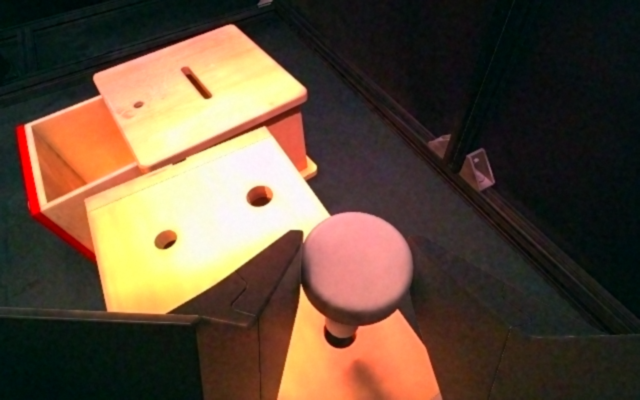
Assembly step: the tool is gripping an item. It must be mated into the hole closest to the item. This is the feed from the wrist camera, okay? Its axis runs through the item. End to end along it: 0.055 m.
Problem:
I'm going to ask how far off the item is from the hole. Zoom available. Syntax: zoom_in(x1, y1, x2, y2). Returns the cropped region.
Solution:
zoom_in(260, 240, 420, 400)
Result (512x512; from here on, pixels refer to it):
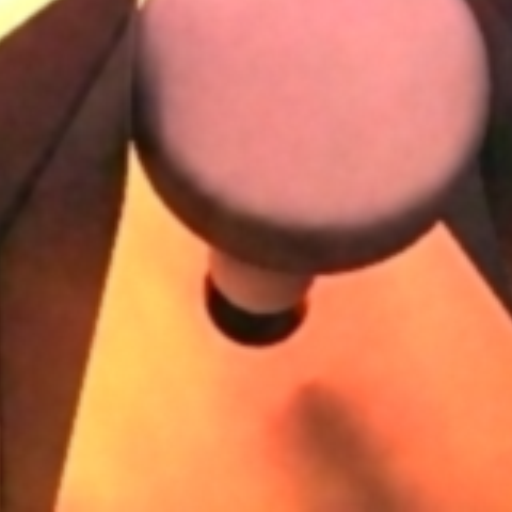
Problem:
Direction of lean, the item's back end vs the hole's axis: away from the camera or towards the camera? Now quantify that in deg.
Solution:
0 degrees
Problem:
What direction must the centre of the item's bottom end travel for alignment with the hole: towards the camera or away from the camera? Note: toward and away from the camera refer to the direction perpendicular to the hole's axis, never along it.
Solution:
away
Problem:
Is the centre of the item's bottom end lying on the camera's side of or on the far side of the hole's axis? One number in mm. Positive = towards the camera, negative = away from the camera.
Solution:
+3.8
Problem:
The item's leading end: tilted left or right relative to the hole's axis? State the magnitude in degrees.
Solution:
left, 4 degrees
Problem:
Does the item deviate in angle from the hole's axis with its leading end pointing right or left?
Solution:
left
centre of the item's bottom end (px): (262, 257)
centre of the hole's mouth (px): (256, 291)
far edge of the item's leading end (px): (262, 203)
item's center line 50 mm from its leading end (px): (306, 79)
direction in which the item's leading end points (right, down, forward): [-0.03, 0.60, 0.80]
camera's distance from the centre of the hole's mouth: 18.1 cm
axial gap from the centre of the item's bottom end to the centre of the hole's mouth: 27.2 mm
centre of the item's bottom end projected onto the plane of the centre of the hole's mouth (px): (261, 318)
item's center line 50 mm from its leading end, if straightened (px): (264, 82)
